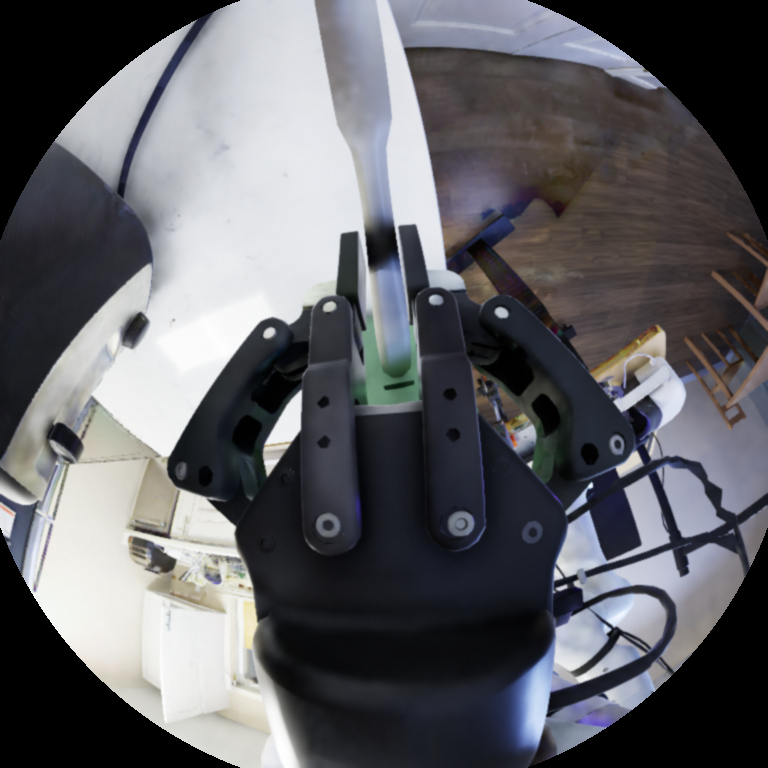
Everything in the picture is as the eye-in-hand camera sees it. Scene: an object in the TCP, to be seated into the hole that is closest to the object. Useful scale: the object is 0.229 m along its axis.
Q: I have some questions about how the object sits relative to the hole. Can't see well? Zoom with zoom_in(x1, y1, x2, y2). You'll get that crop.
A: zoom_in(330, 280, 460, 410)
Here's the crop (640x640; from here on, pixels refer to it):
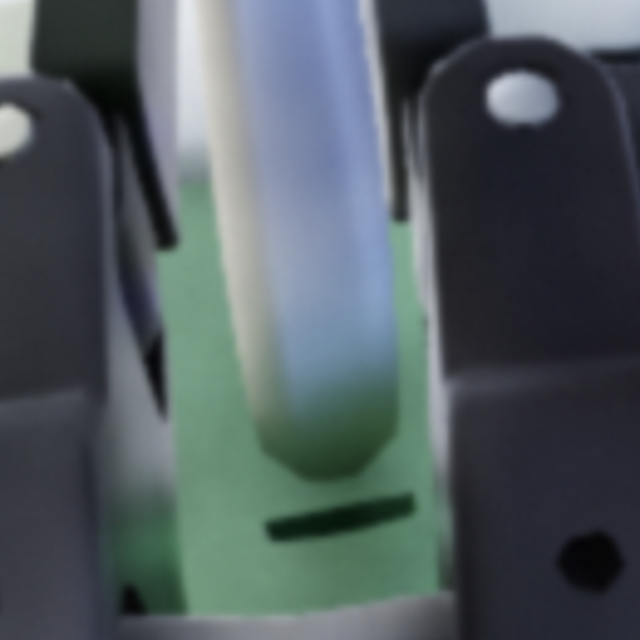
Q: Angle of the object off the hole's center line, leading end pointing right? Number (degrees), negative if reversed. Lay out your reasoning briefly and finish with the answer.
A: Leading end at (332, 473)
50 mm back along its center line: (289, 116)
If it were straight, that would be at (238, 122)
The difference has a component of 51.3 px right
At about 10.52 px/mm, that's 51.3 / 10.52 = 4.9 mm
Its tail end leans asin(4.9 / 50) = 6° that way, so its leading end points left
So: -6
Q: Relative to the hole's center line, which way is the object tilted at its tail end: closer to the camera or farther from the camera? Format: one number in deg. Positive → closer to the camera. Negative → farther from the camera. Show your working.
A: If it were straight, the object would be seen about 44° from end-on
It's seen about 43° from end-on
Its tail end leans 44 - 43 = 1° closer to the camera, so its leading end points farther from the camera
So: 1
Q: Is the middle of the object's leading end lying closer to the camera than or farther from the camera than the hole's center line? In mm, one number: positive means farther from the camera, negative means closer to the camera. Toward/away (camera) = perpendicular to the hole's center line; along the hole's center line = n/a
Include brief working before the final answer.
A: Leading end at (332, 473), hole at (339, 520)
Gap along the axis ≈ 2.3 mm
Pushed straight in, it lands at (335, 486)
Its miss has a component of 33.8 px farther from the camera
Scale that way ≈ 6.18 px/mm
Offset = 33.8 / 6.18 = 5.5 mm
So: 5.5
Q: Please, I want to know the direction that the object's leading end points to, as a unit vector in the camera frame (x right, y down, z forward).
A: [0.11, 0.66, 0.74]
